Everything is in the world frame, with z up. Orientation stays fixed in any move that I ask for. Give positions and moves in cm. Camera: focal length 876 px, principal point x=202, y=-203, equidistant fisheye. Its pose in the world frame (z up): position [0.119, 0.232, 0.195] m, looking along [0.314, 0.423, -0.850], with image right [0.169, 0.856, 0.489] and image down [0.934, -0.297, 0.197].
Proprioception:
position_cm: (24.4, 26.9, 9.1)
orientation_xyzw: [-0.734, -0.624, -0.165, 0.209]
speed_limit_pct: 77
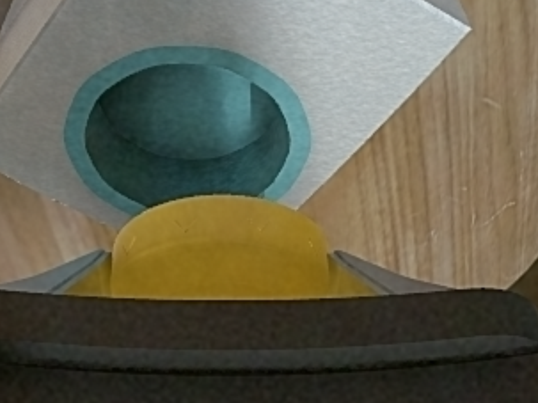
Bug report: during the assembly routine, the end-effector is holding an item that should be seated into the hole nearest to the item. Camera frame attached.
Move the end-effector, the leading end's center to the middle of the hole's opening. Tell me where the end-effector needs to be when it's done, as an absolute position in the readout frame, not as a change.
(23.6, 27.7, 6.6)
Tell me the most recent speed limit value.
77%
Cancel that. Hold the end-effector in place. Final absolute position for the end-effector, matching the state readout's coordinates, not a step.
(24.4, 26.9, 9.1)
